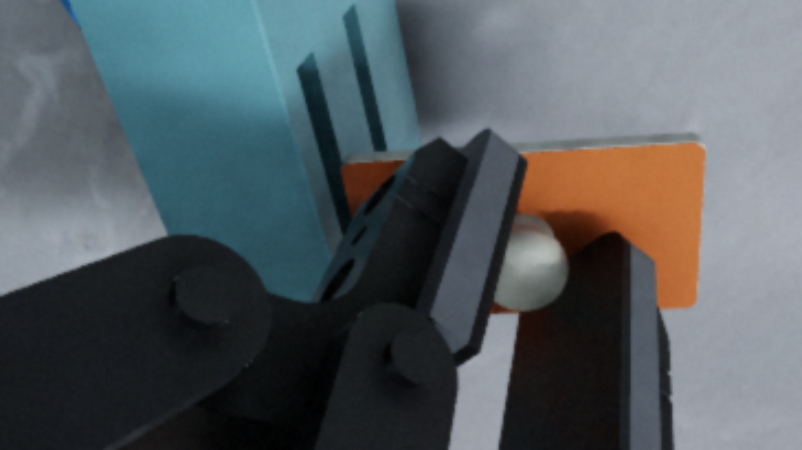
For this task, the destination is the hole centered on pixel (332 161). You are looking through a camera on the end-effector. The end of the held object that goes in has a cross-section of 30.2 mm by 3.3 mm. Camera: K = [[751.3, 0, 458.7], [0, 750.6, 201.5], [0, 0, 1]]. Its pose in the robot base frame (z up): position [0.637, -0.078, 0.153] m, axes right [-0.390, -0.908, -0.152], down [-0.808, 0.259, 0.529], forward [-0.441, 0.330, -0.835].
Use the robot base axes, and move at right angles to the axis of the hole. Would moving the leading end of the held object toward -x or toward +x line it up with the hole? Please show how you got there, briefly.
Move toward the bottom of the picture ≈ -12.9 mm, along [-0.83, 0.22, 0.51]
Move further from the camera ≈ -2.0 mm, along [-0.50, 0.13, -0.86]
x: -12.9 × -0.83 + -2.0 × -0.5 = 11.7 mm
So: +x
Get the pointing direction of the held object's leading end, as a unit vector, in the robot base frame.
[0.28, 0.96, 0.06]
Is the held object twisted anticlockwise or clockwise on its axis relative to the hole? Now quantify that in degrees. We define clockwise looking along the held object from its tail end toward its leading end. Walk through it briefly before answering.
Across its leading end, its midline runs from x=340, y=158 to x=375, y=311
Matched to the hole, that would run from x=340, y=158 to x=375, y=312
So it's rolled about 0°
So: 0°
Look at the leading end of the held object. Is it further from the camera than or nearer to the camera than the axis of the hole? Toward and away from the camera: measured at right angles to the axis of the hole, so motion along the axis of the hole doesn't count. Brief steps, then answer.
Leading end at x=359, y=239, hole at x=332, y=161
Gap along the axis ≈ 3.1 mm
Pushed straight in, it lands at x=340, y=240
Its miss has a component of 4.5 px further from the camera
Scale that way ≈ 2.28 px/mm
Offset = 4.5 / 2.28 = 2.0 mm
So: Further
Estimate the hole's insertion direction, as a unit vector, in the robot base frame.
[0.25, 0.97, 0.00]
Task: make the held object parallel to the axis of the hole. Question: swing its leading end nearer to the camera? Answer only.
No
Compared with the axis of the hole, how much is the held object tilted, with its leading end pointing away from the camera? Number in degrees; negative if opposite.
-4
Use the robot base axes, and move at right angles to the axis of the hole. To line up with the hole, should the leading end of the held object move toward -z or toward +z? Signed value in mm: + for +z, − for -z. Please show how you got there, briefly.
Move toward the bottom of the picture ≈ -12.9 mm, along [-0.83, 0.22, 0.51]
Move further from the camera ≈ -2.0 mm, along [-0.50, 0.13, -0.86]
z: -12.9 × 0.51 + -2.0 × -0.86 = -4.9 mm
So: -4.9
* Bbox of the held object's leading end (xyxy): [337, 153, 377, 317]
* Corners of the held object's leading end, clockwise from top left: x=342, y=153, x=377, y=305, x=373, y=317, x=337, y=163
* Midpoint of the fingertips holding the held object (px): x=521, y=257
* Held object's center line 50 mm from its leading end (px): x=678, y=225
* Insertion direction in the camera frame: [-0.98, 0.05, 0.21]
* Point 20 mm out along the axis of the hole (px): x=454, y=153
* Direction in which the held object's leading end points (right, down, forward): [-0.99, 0.05, 0.14]
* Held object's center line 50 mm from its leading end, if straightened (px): x=680, y=227
